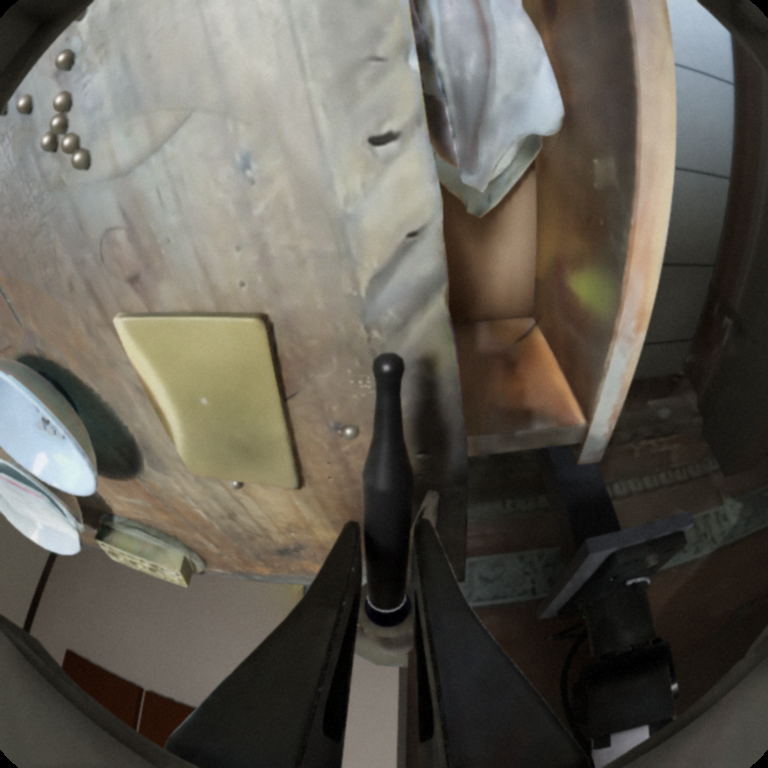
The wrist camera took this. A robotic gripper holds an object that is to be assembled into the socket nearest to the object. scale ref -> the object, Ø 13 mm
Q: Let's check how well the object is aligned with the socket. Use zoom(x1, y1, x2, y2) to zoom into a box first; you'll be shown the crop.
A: zoom(320, 530, 470, 680)
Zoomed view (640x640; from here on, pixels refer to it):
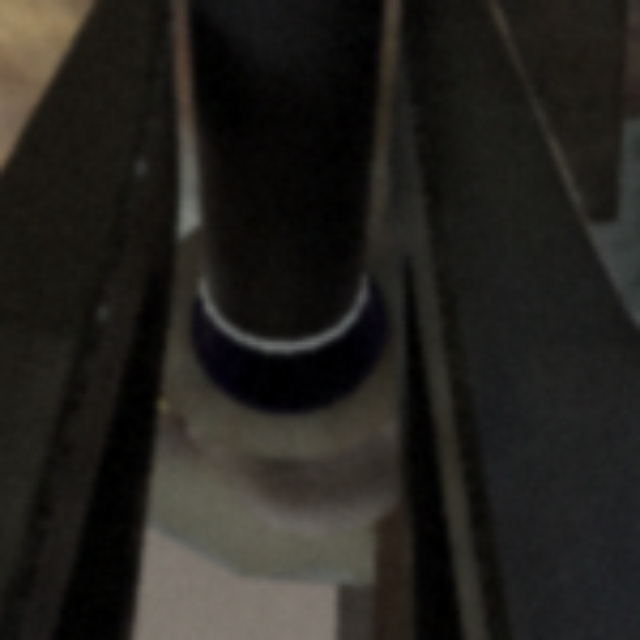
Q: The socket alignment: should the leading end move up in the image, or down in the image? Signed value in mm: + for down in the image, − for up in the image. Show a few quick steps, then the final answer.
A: Leading end at [283, 298], socket at [288, 324]
Gap along the axis ≈ 11.3 mm
Pushed straight in, it lands at [291, 330]
Its miss has a component of 5.9 px down in the image
Scale that way ≈ 10.45 px/mm
Offset = 5.9 / 10.45 = 0.6 mm
Answer: -0.6
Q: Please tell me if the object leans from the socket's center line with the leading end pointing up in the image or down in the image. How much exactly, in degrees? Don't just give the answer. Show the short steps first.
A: Leading end at [283, 298]
30 mm back along its center line: [285, 76]
If it were straight, that would be at [253, 184]
The difference has a component of 113.9 px up in the image
At about 13.57 px/mm, that's 113.9 / 13.57 = 8.4 mm
Its tail end leans asin(8.4 / 30) = 16° that way, so its leading end points down in the image
Answer: down, 16°
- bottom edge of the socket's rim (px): [289, 407]
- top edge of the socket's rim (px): [288, 243]
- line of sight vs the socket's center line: 14°
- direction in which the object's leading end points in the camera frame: [0.00, 0.91, 0.42]
